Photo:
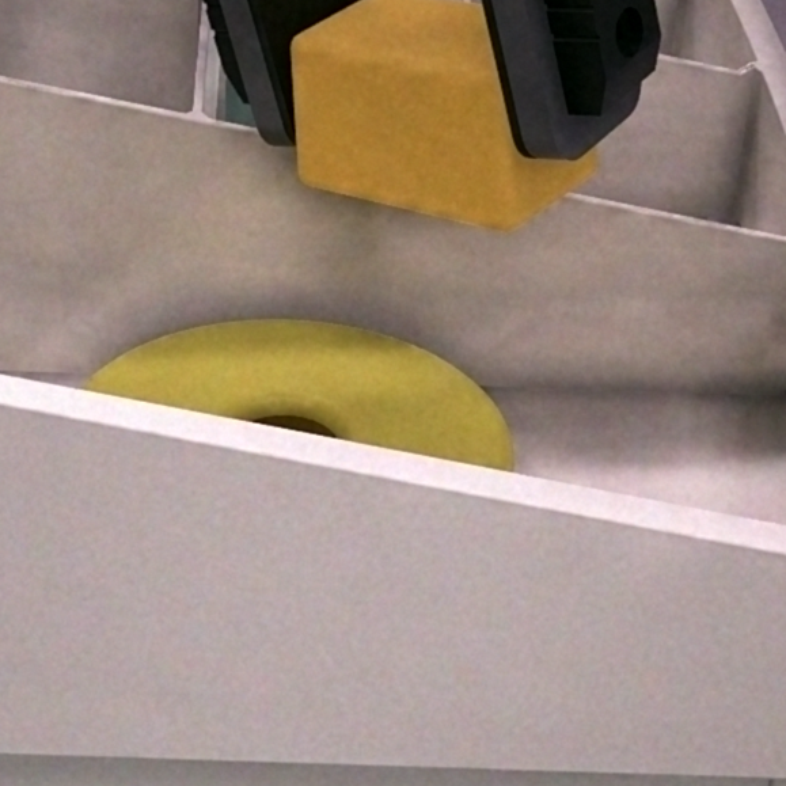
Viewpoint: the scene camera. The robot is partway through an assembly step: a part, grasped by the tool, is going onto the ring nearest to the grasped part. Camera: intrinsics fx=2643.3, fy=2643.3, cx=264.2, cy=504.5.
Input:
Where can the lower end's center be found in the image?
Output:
(447, 181)
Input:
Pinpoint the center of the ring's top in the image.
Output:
(286, 429)
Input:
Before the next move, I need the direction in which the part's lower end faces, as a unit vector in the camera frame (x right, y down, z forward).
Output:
[0.06, 0.86, 0.51]
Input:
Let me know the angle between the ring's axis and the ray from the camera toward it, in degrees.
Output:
57°
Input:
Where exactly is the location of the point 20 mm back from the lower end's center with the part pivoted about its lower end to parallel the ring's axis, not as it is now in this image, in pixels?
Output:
(457, 50)
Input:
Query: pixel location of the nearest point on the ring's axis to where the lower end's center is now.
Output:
(294, 226)
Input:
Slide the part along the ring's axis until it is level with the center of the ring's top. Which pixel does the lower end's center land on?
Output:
(432, 380)
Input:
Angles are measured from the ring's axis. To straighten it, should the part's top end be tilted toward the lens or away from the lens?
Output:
Toward the lens, 4 degrees.
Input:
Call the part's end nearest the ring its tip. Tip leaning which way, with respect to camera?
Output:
Toward the camera.
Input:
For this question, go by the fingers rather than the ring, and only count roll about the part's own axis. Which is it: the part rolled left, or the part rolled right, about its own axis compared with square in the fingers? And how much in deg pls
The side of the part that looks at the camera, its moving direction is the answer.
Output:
Right, 2°
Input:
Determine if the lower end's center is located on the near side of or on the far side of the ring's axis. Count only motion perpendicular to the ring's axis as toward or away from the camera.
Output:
Far side
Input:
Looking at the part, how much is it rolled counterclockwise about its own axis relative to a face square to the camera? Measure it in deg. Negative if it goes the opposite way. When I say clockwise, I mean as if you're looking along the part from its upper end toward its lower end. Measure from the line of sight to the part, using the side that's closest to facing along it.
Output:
-34
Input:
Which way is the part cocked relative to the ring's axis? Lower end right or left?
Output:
Right
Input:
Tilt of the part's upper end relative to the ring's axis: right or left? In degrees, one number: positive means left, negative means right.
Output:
5
